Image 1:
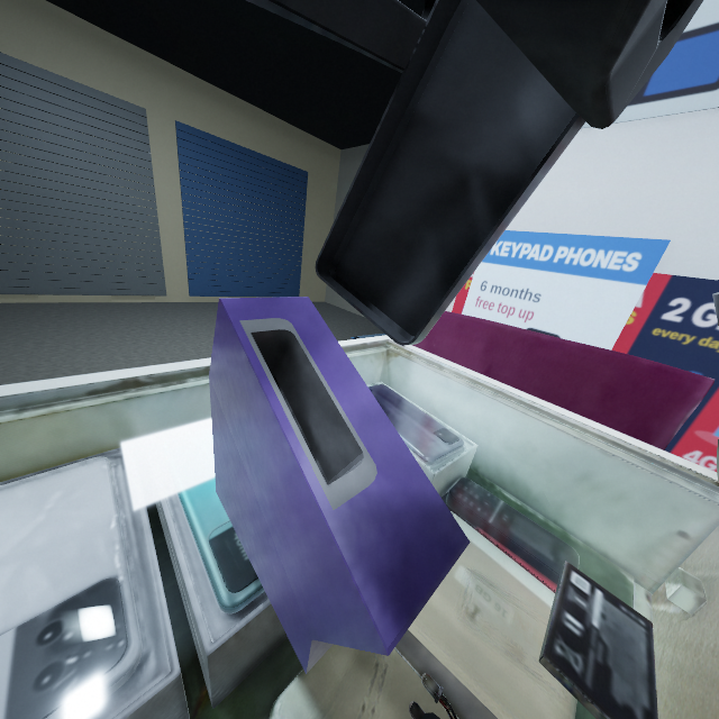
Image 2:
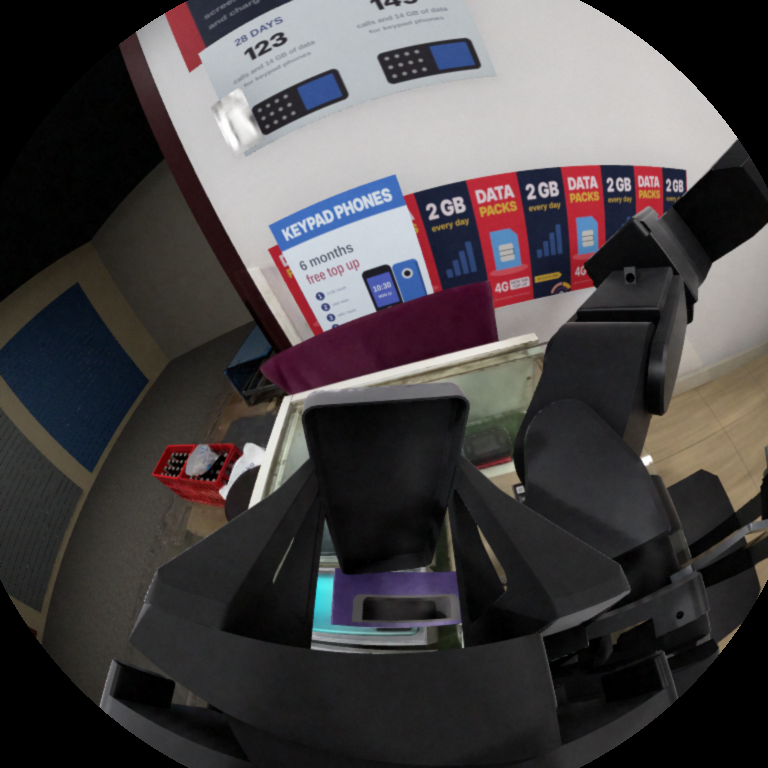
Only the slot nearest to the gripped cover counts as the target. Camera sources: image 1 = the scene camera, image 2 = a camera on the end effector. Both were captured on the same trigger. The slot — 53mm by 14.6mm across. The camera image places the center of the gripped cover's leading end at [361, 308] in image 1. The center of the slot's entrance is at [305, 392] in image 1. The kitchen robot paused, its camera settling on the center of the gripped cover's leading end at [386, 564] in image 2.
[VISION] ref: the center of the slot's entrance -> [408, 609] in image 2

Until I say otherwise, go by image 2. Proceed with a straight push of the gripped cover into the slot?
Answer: No. Swing the gripped cover's rear end 9.9° right and 12.5° down in the image, pivoting on its leading end. Turn it 6.5° clockwise, as seen from its rear end. Move the gripped cover 16 mm right and 25 mm down in the image. Then slide it straight in.

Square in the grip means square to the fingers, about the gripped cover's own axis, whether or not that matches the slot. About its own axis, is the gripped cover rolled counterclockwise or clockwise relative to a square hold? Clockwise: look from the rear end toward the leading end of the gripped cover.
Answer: counterclockwise

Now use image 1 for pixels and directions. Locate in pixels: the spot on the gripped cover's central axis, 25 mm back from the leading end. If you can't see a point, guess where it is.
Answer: [401, 240]

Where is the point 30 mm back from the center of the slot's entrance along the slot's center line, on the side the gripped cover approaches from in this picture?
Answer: [345, 324]

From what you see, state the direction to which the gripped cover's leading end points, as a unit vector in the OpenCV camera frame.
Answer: [-0.49, 0.76, 0.42]

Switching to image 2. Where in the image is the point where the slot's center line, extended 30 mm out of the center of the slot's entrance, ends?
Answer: [422, 605]

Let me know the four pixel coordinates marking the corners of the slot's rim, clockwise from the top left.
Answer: [363, 596], [450, 596], [451, 617], [362, 619]

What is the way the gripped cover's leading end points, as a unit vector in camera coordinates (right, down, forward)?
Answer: [0.00, 0.85, 0.52]

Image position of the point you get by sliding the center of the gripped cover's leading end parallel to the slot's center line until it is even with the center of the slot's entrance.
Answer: [380, 570]

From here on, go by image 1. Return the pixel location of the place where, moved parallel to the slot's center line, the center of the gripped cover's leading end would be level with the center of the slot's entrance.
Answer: [341, 342]

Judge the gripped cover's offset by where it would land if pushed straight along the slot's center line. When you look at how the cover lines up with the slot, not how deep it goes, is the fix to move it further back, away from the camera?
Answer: No

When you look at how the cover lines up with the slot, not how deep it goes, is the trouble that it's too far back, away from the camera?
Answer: Yes
